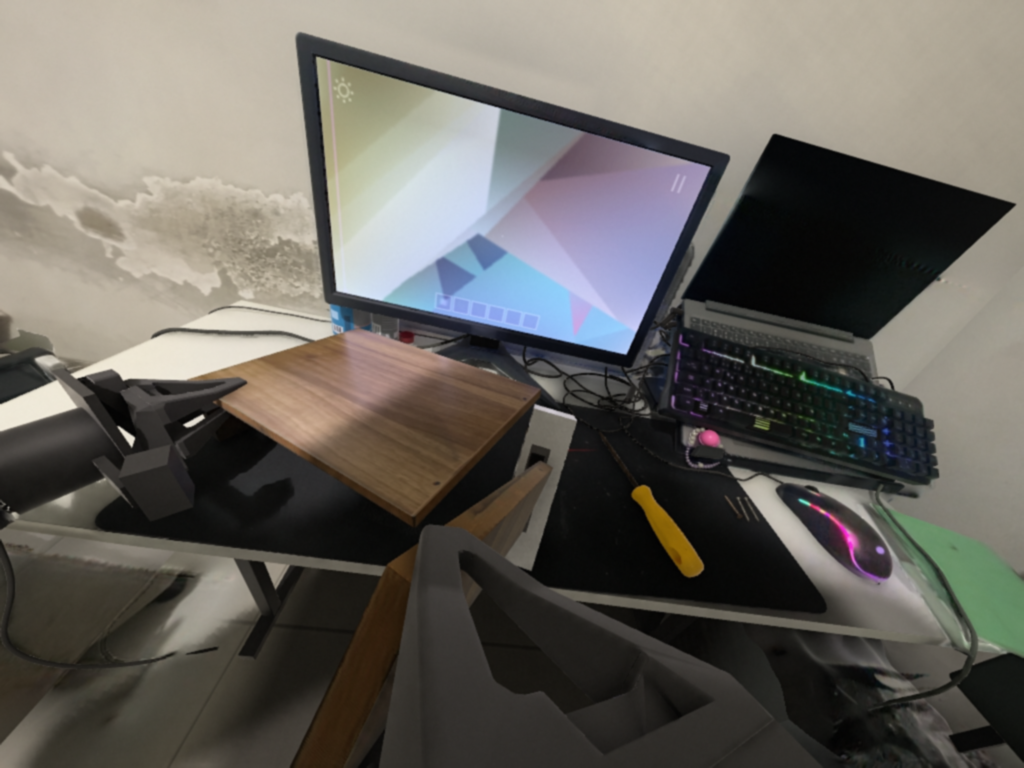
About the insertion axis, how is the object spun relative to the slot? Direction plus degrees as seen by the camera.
CW 9°
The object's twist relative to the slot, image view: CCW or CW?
CW
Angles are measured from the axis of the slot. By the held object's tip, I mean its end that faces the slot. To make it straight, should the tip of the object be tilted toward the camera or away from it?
The tip should be tilted 9° toward the camera.
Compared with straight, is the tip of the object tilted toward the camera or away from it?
The tip is tilted 9° away from the camera.
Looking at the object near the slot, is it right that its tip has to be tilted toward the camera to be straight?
Yes
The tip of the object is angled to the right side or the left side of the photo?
It is angled to the right side.
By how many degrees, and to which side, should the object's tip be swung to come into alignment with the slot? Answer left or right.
11 degrees, left
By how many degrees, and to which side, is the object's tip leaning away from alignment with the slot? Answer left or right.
11 degrees, right
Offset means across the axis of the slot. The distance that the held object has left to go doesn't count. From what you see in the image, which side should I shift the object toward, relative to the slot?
The left
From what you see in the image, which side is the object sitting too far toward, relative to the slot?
The right
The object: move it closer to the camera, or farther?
Closer
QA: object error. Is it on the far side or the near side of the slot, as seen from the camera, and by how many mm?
Far side, 1 mm
